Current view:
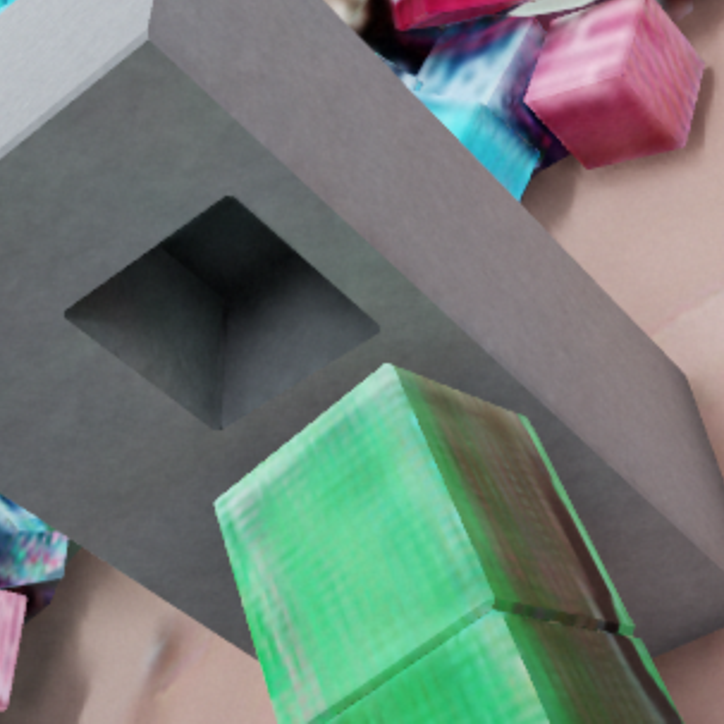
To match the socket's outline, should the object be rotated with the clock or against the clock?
with

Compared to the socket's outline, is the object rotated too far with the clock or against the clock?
against

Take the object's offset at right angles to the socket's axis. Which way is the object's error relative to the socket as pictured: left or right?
Right

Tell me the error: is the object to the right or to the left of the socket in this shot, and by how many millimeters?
To the right, 13.4 millimeters

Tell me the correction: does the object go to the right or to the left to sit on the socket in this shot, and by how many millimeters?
To the left, 13.4 millimeters

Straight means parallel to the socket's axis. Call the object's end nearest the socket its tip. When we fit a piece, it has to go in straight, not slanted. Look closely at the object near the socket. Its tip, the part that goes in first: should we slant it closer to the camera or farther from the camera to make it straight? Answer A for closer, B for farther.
B

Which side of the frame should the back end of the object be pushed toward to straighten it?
Left

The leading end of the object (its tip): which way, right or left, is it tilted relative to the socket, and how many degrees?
Left, 17°

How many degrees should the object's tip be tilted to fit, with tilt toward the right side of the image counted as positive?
17°
